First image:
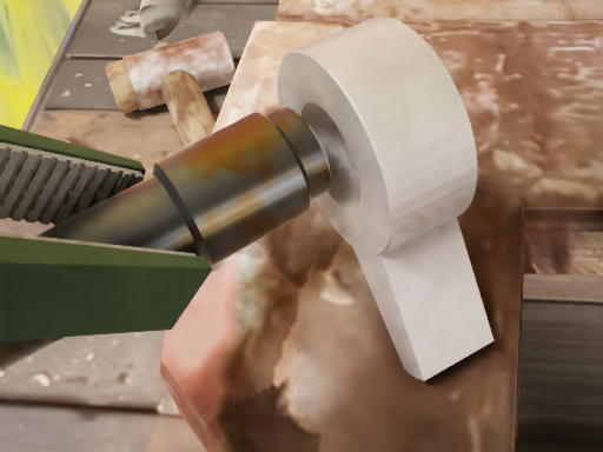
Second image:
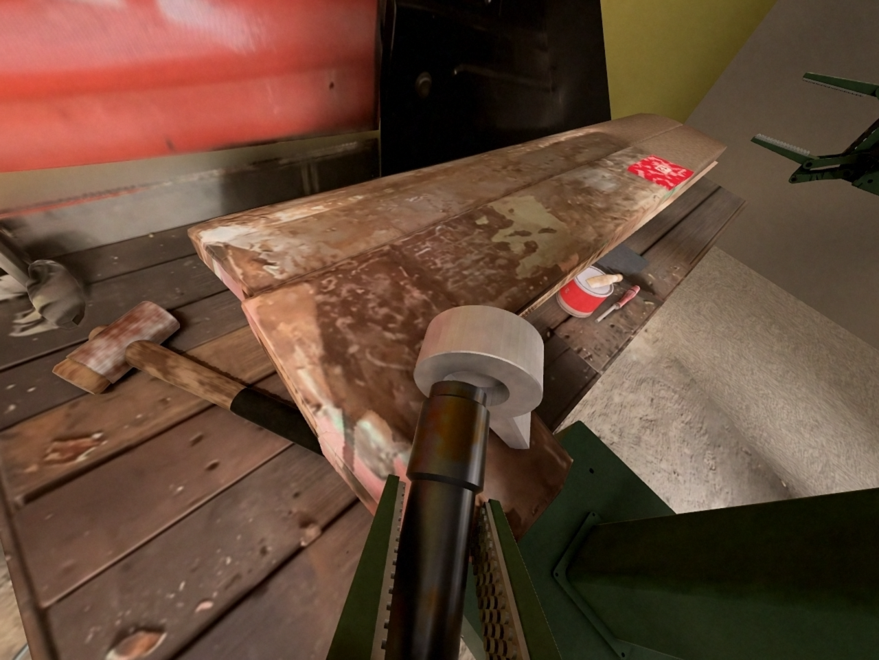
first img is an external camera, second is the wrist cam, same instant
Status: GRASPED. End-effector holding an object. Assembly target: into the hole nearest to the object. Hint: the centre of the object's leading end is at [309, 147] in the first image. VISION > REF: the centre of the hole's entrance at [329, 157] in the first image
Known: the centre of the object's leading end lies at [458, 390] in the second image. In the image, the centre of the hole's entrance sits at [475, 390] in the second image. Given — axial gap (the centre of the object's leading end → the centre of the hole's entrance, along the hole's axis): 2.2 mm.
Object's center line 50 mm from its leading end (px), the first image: [164, 225]
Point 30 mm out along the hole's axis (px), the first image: [239, 197]
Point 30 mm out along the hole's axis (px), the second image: [465, 448]
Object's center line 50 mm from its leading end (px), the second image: [441, 498]
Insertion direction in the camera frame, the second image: [0.22, -0.76, 0.61]
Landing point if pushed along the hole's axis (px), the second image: [459, 386]
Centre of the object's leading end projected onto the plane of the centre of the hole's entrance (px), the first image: [316, 144]
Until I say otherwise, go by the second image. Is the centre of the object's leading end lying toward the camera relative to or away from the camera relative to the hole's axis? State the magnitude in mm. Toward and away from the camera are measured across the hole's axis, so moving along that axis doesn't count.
0 mm
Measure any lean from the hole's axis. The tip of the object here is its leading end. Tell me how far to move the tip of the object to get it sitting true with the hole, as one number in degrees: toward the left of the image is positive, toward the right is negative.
-2°
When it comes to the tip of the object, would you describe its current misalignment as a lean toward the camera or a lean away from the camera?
Toward
